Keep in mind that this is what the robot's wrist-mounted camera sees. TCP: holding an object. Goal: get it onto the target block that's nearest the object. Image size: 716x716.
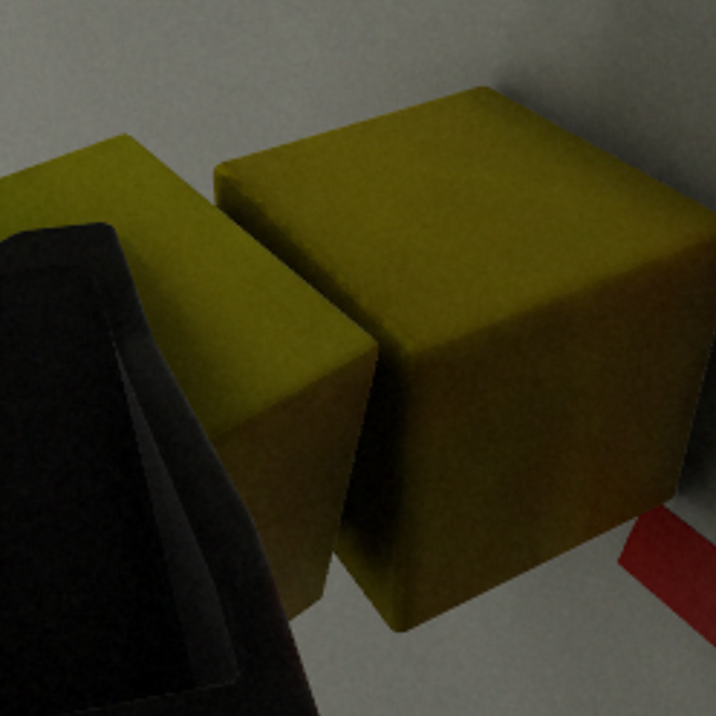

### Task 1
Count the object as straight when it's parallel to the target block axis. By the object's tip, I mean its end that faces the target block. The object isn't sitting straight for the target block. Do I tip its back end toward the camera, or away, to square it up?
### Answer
Away
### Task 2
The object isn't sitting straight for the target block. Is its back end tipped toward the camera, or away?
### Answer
Toward
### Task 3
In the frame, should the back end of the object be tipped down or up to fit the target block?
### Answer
up
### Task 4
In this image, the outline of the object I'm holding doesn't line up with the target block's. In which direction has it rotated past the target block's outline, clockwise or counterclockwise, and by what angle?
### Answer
Clockwise, 8°.
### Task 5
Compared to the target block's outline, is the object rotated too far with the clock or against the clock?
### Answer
with
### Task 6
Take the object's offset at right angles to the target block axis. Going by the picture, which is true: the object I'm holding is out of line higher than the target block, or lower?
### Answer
higher
